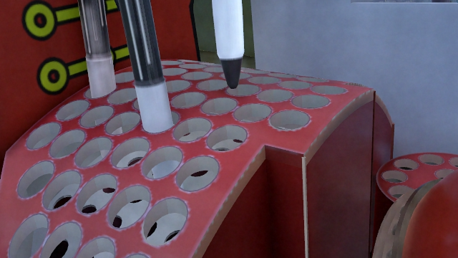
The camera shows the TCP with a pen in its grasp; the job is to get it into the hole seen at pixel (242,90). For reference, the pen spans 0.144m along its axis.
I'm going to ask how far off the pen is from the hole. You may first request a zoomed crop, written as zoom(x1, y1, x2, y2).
zoom(150, 10, 290, 150)
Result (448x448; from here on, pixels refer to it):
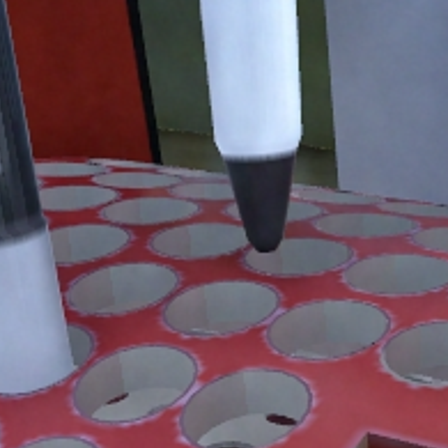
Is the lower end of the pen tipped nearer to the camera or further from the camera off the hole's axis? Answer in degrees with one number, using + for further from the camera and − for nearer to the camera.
-6
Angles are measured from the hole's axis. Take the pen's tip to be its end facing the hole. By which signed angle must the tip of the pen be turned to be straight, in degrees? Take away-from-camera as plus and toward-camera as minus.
+6°
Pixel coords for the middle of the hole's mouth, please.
(297, 256)
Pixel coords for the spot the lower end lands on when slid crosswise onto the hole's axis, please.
(295, 234)
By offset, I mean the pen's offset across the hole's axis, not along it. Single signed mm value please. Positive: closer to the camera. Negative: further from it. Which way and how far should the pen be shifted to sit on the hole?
-5.3
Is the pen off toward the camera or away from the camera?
toward the camera
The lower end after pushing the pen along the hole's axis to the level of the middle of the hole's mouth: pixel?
(268, 273)
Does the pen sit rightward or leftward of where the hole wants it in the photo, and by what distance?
Leftward, 3.6 mm
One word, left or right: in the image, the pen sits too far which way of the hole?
left
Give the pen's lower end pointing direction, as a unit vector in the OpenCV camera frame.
[0.08, 0.95, 0.30]
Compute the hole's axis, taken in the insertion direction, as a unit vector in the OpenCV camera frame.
[0.08, 0.91, 0.40]
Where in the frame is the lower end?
(266, 250)
